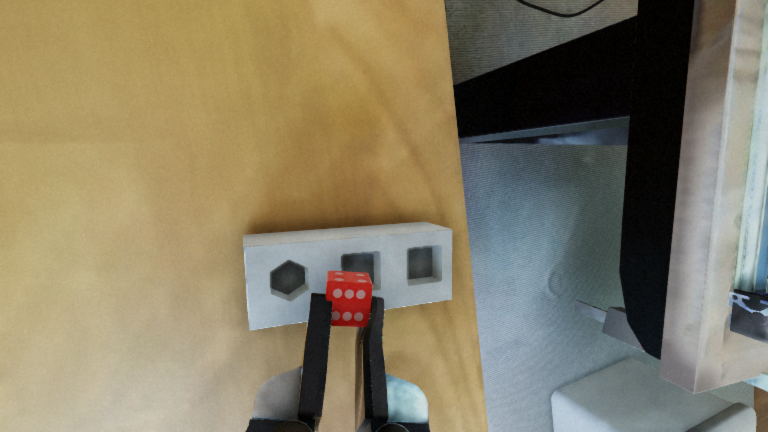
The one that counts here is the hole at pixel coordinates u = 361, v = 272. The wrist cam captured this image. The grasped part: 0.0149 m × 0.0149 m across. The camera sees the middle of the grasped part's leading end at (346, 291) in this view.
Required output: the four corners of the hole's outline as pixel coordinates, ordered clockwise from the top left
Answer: (341, 254), (380, 250), (381, 289), (342, 294)
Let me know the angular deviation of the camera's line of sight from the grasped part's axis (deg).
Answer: 18°
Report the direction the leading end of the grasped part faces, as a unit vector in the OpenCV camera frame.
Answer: [-0.13, -0.12, 0.98]
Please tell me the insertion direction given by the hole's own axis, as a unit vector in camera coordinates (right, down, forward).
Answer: [-0.35, -0.11, 0.93]
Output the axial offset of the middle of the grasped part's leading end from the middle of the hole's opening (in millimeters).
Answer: 16.3 mm
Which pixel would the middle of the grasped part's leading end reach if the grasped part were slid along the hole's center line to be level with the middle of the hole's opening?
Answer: (335, 279)
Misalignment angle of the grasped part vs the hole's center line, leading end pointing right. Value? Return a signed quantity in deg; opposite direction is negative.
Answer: +13
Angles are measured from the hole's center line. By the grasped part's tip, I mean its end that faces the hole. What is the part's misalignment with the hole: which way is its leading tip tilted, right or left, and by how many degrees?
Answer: Right, 13 degrees
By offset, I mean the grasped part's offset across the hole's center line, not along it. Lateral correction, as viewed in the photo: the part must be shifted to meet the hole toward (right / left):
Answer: Right
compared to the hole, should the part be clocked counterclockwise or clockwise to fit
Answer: counterclockwise
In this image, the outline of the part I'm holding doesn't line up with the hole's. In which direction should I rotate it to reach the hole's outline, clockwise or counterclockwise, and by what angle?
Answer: Counterclockwise, 7°.
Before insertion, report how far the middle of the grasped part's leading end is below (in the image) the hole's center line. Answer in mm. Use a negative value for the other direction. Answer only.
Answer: +1.8
